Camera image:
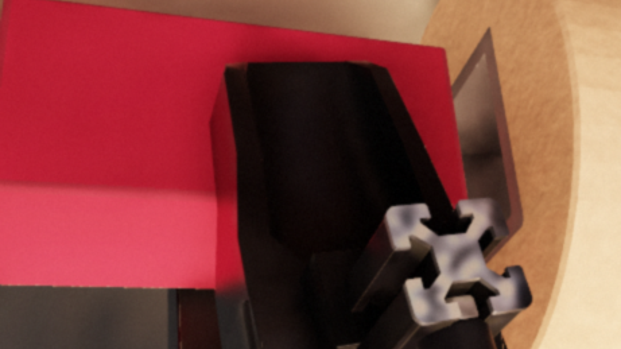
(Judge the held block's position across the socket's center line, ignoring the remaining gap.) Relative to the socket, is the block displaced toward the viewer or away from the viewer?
Toward the viewer
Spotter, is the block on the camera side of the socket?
Yes
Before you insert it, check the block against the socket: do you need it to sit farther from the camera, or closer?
Farther
